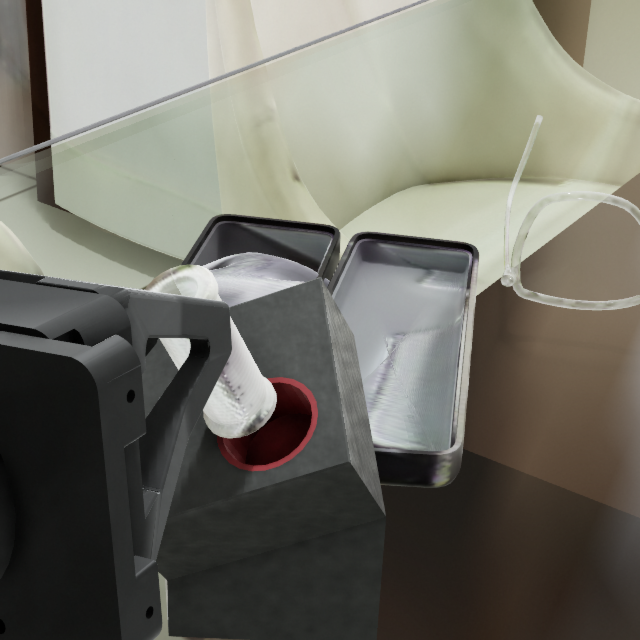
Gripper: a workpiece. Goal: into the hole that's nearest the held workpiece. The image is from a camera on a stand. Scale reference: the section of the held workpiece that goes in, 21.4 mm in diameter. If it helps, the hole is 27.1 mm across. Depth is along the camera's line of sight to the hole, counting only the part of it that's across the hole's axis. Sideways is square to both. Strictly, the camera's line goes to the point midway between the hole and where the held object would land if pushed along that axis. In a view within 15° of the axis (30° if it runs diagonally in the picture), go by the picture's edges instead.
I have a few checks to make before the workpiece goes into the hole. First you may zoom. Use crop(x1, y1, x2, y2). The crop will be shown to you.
crop(110, 210, 430, 530)
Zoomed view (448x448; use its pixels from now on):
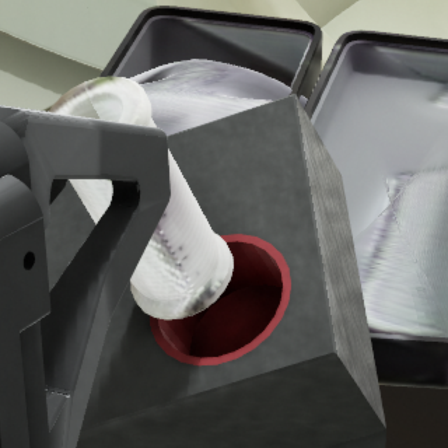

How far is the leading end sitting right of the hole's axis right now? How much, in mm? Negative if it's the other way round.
-3

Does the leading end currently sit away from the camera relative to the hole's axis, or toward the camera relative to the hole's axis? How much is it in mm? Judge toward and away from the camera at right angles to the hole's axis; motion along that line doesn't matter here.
away, 7 mm

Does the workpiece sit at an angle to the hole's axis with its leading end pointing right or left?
left

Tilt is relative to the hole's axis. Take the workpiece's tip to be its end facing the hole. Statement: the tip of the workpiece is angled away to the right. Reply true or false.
false

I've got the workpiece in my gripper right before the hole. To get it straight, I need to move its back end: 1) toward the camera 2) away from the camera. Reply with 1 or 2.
1

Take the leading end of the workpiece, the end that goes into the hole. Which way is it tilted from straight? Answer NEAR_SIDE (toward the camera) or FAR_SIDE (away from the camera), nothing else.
NEAR_SIDE
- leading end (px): [185, 279]
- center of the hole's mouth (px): [219, 298]
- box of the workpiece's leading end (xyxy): [136, 237, 235, 322]
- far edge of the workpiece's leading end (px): [163, 249]
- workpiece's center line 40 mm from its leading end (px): [108, 150]
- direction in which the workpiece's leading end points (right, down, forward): [0.32, 0.65, 0.69]
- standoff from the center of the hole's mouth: 3 mm
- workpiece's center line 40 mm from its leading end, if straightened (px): [103, 168]
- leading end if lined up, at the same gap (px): [213, 290]
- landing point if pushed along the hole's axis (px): [191, 287]
